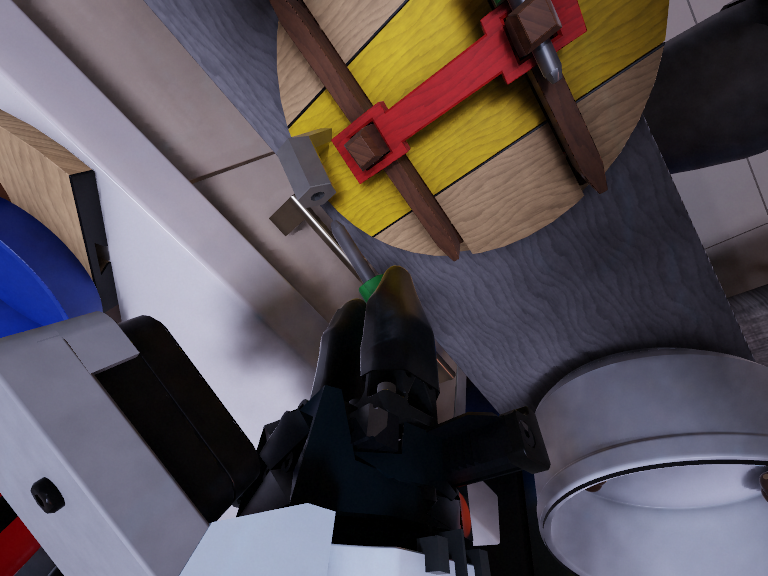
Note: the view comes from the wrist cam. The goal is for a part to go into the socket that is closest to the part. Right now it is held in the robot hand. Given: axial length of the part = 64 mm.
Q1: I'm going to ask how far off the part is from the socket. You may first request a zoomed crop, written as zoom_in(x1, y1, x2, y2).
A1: zoom_in(270, 180, 380, 290)
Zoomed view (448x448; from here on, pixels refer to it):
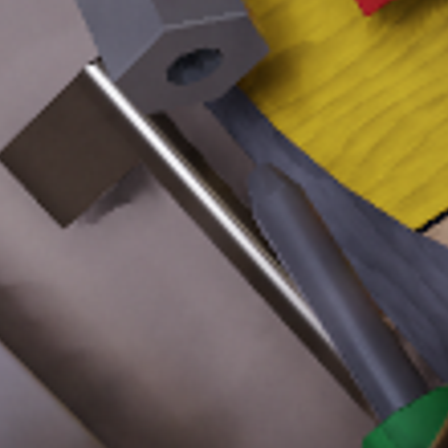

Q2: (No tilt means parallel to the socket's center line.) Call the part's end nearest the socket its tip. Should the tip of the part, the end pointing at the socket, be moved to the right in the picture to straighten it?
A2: Yes

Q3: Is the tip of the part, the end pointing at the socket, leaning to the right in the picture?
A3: No

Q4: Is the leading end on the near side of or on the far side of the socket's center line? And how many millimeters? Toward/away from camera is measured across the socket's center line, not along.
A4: 0 mm

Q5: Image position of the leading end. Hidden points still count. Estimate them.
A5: [258, 172]

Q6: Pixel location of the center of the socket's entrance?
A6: [194, 66]

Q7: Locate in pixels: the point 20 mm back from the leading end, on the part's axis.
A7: [336, 296]

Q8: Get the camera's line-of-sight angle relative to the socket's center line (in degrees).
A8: 62

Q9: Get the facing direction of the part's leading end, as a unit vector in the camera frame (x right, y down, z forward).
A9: [-0.53, -0.83, 0.18]

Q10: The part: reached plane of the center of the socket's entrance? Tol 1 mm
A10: No

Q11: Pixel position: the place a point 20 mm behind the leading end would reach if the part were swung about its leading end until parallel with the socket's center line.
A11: [320, 306]

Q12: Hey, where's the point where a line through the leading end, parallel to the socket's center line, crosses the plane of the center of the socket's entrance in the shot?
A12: [207, 61]

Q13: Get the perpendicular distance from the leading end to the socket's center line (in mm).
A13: 2
